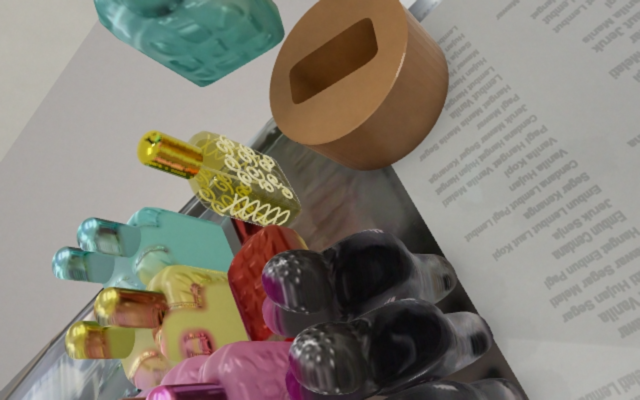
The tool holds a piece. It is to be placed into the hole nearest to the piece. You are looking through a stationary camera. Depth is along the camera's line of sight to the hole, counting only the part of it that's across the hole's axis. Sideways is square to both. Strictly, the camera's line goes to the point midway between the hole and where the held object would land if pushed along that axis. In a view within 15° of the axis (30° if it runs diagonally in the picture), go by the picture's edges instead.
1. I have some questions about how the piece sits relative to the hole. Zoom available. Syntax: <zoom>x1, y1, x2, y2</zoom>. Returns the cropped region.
<zoom>110, 0, 460, 350</zoom>
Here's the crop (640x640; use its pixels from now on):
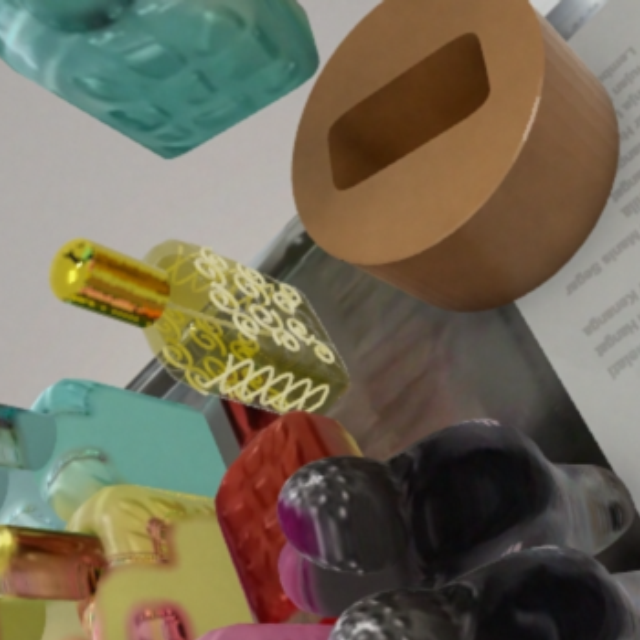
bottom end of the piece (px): [234, 87]
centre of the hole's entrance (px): [402, 114]
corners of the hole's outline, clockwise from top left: [325, 124], [476, 23], [493, 102], [334, 198]
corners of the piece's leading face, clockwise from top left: [151, 96], [304, 1], [326, 76], [166, 168]
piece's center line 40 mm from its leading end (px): [142, 15]
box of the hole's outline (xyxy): [325, 23, 493, 198]
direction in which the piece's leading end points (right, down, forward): [0.44, 0.18, 0.88]
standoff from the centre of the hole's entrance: 44 mm
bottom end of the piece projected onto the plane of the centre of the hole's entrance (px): [330, 149]
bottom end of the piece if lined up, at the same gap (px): [308, 42]
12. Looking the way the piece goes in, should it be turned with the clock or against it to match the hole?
With it
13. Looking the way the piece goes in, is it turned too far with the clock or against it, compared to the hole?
Against it
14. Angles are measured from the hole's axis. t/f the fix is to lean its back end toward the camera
false
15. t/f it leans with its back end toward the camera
true
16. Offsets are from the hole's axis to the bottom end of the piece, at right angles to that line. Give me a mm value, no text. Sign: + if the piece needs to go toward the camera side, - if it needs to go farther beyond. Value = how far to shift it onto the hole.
21
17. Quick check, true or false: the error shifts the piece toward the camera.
False
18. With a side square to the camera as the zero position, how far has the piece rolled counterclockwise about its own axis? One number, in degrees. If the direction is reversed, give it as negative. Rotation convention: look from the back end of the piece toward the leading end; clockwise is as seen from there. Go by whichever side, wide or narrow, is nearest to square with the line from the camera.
-30.8
